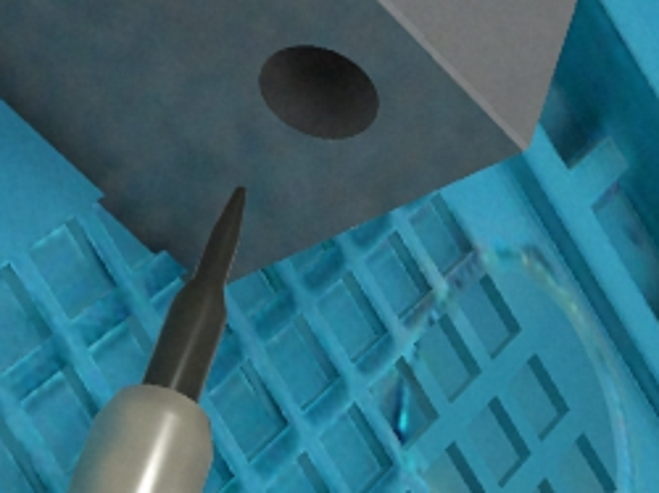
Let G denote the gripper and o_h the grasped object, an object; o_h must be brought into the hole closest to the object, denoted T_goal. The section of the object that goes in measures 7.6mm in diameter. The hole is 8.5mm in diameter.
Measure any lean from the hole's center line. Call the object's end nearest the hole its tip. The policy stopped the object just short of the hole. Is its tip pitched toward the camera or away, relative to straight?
Its tip is pitched toward the camera.

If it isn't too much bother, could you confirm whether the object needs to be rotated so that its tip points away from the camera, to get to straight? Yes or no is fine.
Yes

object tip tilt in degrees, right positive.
-4

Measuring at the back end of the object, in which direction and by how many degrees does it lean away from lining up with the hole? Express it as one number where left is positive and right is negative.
-4°

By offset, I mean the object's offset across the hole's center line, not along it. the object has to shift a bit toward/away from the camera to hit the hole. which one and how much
toward, 2 mm

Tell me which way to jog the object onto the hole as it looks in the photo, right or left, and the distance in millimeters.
Right, 2 millimeters

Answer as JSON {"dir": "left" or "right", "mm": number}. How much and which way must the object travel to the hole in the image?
{"dir": "right", "mm": 2}

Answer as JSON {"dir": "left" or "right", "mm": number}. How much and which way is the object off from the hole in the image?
{"dir": "left", "mm": 2}
